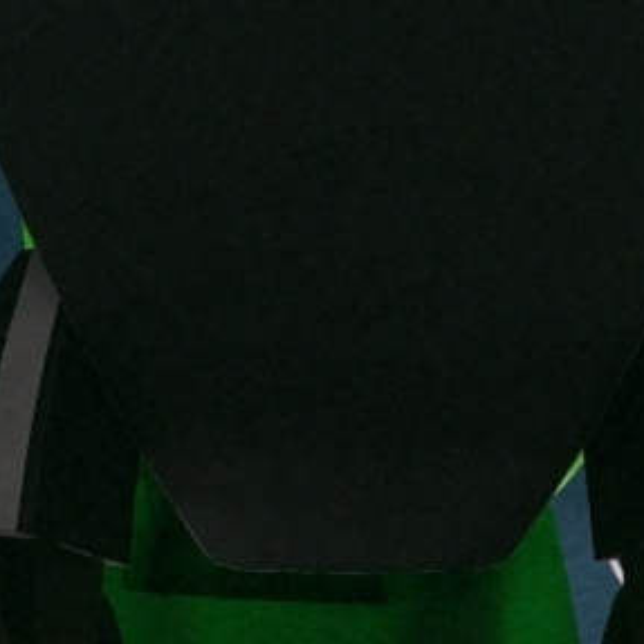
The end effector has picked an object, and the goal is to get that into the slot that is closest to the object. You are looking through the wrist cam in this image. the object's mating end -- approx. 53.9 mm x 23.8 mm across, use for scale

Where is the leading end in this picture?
x=359, y=515
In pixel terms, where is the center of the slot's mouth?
x=264, y=540
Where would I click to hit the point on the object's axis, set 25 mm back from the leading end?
x=359, y=444
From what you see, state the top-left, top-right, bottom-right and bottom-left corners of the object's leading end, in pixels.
x=247, y=460, x=471, y=460, x=482, y=573, x=236, y=574
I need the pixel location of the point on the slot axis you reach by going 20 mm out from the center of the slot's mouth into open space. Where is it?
x=264, y=486
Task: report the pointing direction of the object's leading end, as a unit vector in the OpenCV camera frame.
[-0.04, 0.55, 0.84]
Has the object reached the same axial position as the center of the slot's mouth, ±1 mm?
no
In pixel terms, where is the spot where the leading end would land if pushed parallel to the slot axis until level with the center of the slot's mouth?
x=353, y=535
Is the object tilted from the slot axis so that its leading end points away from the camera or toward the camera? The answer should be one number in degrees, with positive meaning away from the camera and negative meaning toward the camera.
4.6
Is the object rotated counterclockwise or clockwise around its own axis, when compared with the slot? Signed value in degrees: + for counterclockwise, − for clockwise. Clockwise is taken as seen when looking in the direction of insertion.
-1.3
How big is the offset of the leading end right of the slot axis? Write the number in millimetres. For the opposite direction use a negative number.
17.0
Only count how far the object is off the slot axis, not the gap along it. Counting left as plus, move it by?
17.0 mm
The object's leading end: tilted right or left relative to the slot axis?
right
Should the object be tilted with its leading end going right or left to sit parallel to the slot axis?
left
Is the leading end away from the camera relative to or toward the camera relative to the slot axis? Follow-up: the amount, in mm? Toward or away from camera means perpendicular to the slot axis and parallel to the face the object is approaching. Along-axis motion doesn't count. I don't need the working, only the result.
away, 3.9 mm
